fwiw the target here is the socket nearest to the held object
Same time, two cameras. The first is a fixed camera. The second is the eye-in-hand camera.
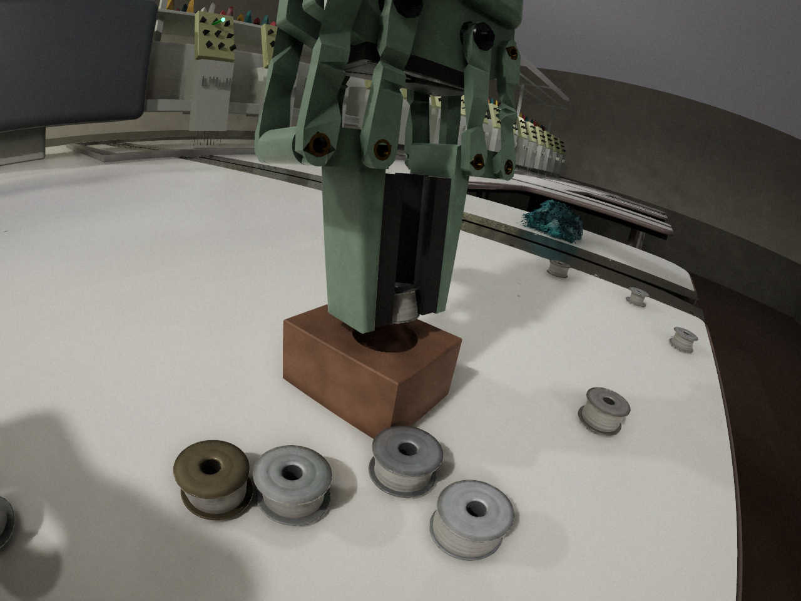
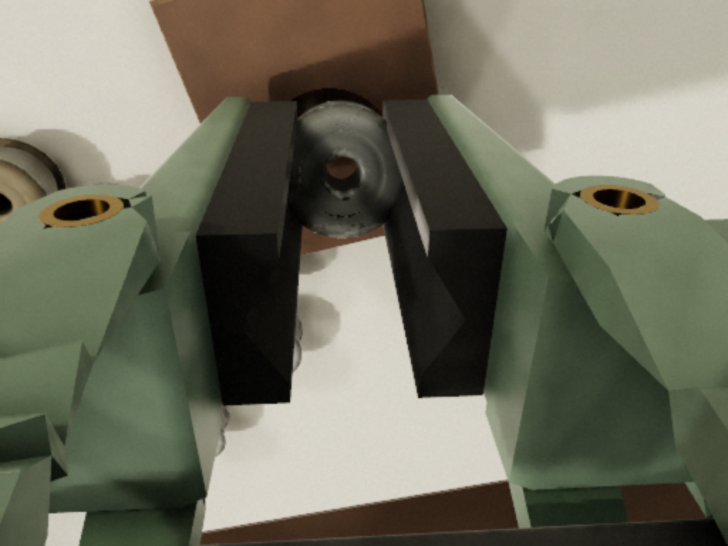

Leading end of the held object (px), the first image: [390, 318]
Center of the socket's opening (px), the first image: [385, 335]
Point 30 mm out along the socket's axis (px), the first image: [396, 258]
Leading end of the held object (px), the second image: [340, 162]
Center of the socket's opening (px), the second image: [329, 152]
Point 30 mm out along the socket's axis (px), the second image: [334, 235]
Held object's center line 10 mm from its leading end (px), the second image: [342, 172]
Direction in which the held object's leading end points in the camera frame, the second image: [-0.06, -0.34, 0.94]
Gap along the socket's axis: 6.3 mm
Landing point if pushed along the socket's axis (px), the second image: [339, 148]
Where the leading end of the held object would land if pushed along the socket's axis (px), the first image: [387, 333]
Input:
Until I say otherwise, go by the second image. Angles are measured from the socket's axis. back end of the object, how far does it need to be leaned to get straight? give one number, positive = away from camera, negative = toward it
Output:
+15.6°
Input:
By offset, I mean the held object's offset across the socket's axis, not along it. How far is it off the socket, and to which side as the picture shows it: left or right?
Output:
1.9 mm to the right
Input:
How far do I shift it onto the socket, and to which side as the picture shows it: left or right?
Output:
1.9 mm to the left
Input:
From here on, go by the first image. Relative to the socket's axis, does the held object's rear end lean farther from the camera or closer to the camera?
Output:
Farther
